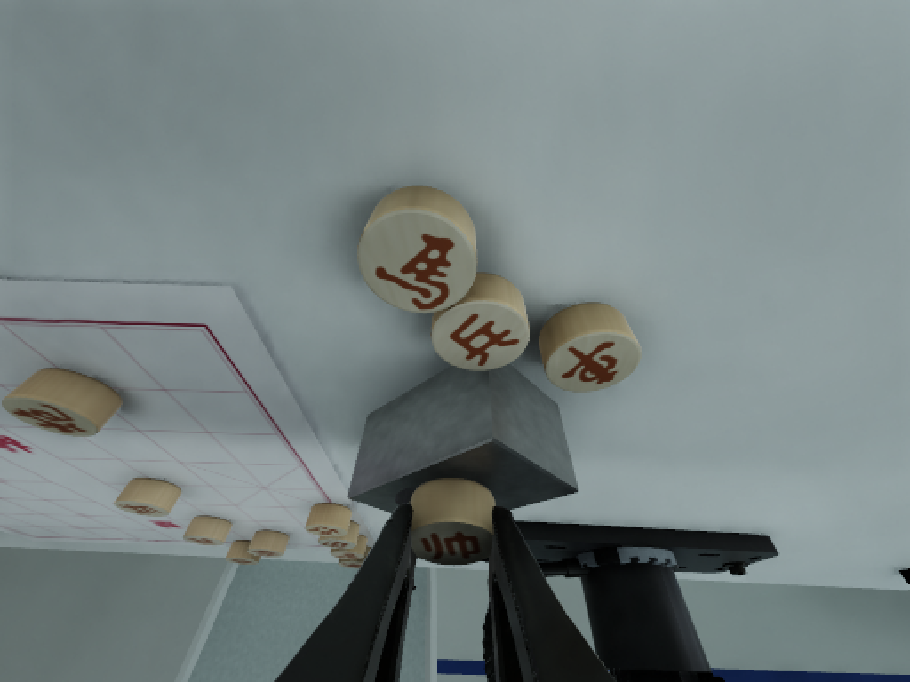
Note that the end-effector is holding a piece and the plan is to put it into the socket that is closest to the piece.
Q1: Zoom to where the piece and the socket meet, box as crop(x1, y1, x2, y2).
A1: crop(290, 340, 550, 600)
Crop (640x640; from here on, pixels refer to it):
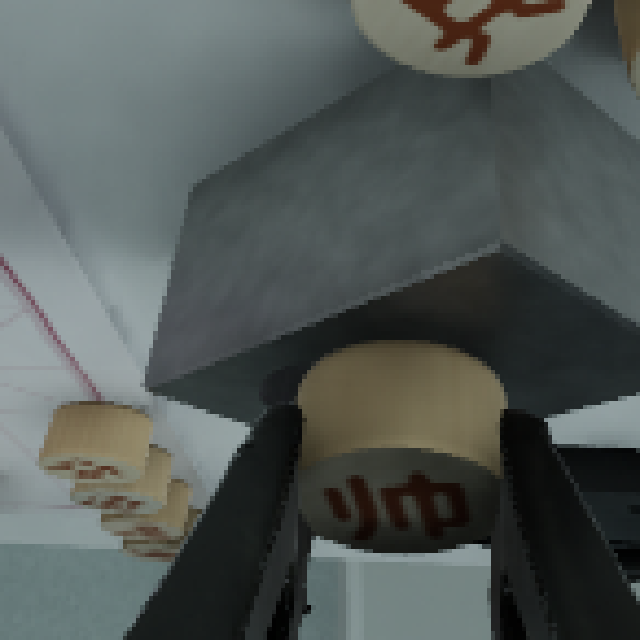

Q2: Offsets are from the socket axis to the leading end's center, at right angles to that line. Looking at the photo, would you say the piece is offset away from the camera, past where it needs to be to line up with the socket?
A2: No

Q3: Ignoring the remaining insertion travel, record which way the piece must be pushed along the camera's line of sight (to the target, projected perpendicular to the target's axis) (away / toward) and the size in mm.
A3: Away, 13.7 mm

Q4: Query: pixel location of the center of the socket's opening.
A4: (366, 398)

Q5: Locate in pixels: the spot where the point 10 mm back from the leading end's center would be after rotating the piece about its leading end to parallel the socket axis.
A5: (399, 489)

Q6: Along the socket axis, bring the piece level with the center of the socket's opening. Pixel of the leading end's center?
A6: (402, 360)

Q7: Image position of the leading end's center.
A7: (401, 394)

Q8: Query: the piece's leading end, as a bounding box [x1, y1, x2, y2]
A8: [298, 334, 505, 446]

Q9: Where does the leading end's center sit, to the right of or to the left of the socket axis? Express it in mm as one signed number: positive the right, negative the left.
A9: 4.5

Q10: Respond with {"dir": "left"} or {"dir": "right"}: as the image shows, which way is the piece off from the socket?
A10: {"dir": "right"}

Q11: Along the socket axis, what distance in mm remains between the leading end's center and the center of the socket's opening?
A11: 4.0 mm

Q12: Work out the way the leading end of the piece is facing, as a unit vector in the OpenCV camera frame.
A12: [0.02, -0.56, 0.83]

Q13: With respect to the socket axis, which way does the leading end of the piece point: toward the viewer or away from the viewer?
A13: Away

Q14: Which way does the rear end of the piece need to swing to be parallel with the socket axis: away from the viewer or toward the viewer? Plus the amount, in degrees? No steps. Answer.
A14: 10° away

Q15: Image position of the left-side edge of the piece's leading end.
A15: (298, 390)
